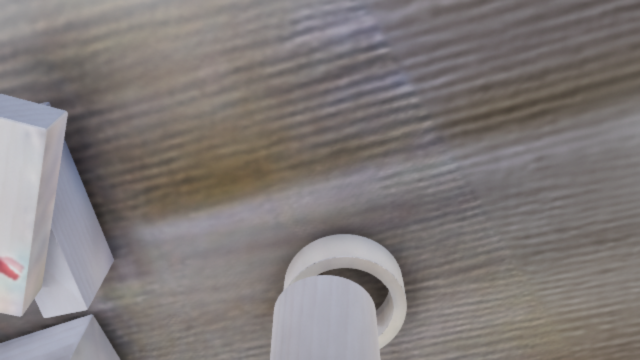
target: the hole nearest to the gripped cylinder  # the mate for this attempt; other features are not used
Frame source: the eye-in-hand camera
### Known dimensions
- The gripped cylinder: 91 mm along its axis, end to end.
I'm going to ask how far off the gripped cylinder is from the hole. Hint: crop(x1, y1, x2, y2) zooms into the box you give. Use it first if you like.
crop(190, 120, 430, 360)
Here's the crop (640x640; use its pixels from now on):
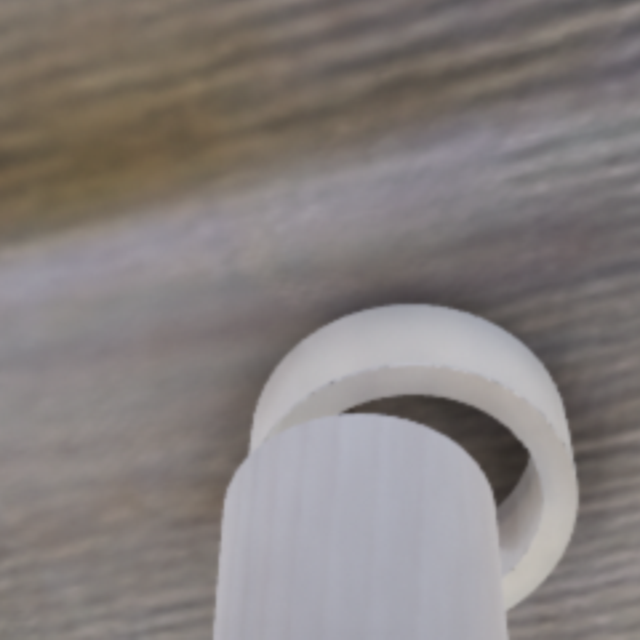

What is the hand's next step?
Swing the gripped cylinder's back end 7° towards the camera, pivoting on its leading end. Move the gripped cylinder 6 mm right and 14 mm away from the camera. Then slide it straight in.
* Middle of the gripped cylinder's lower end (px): [359, 517]
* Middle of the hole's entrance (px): [411, 505]
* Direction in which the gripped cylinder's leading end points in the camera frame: [0.00, -0.54, 0.84]
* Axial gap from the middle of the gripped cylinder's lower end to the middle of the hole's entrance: 22 mm
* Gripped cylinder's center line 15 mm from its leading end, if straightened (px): [359, 603]
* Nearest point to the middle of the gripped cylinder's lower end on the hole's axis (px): [416, 618]
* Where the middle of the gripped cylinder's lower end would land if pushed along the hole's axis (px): [359, 410]
